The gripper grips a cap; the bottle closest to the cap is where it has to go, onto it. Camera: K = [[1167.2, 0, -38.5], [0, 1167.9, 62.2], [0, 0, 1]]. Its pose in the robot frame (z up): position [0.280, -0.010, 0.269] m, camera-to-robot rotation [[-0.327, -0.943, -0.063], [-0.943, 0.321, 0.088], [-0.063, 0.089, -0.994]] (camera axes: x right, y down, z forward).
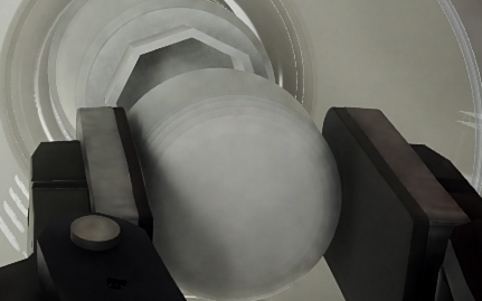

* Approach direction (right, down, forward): [0.06, -0.09, 0.99]
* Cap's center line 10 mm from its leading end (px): (229, 194)
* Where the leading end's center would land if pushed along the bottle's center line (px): (192, 149)
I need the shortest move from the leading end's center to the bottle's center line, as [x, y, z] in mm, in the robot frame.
[7.0, -1.3, 0.0]
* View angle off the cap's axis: 17°
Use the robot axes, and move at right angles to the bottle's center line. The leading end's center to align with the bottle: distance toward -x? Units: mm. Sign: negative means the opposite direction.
-7.0
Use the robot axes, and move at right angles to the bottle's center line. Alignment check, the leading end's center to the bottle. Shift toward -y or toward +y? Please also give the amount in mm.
-y, 1.3 mm
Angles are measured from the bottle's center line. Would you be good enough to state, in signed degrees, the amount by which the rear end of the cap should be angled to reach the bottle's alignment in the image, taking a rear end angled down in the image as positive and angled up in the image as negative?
-3°
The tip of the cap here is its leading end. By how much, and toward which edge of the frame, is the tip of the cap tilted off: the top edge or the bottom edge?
3° toward the top edge
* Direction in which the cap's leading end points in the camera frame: [0.03, -0.13, 0.99]
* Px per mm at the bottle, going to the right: 6.1
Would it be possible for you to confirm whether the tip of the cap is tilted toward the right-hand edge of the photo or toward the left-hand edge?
It is tilted toward the left-hand edge.
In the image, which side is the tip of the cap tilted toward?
Left
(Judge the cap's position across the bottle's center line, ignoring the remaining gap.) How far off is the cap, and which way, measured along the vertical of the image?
7.0 mm toward the bottom
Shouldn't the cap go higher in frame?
Yes
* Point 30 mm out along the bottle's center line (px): (214, 134)
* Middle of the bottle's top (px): (186, 107)
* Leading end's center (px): (215, 177)
